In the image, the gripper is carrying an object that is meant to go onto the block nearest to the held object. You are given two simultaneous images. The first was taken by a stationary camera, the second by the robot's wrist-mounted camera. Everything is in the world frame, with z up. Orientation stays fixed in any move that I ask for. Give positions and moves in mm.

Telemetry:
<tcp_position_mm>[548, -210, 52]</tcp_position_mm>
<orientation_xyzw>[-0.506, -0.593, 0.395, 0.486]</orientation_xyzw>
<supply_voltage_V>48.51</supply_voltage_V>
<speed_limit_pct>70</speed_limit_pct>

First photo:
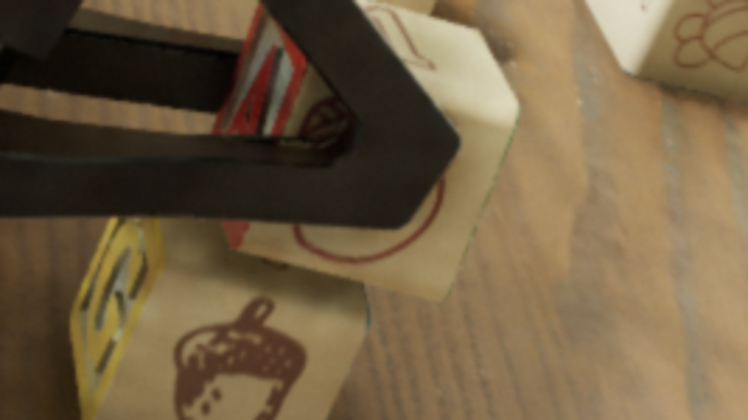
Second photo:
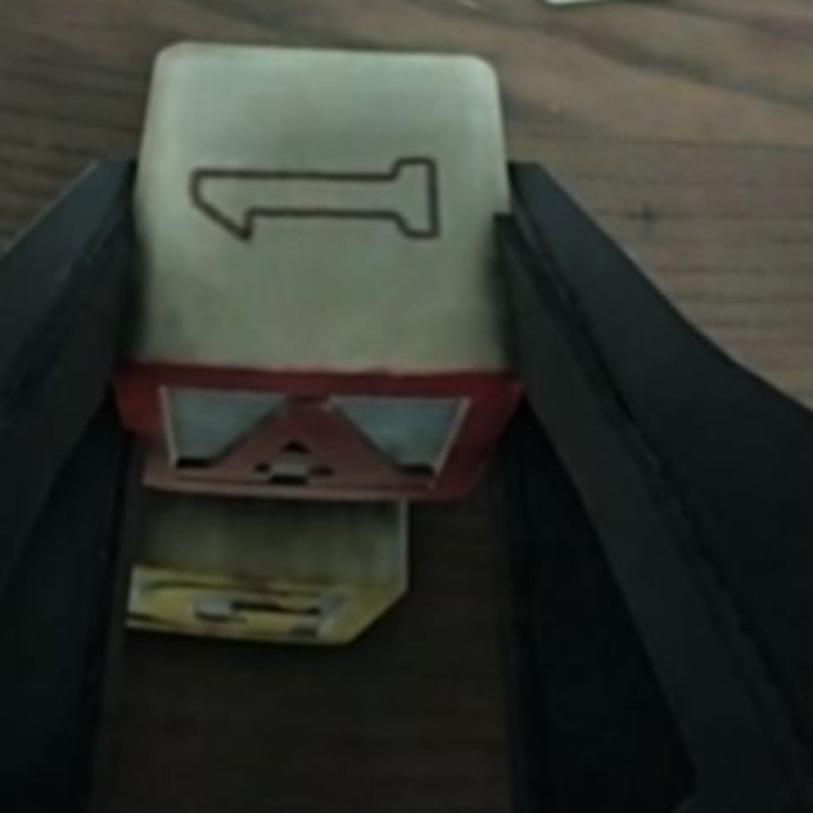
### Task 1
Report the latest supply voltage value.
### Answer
48.51 V

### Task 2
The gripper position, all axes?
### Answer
[548, -210, 52]
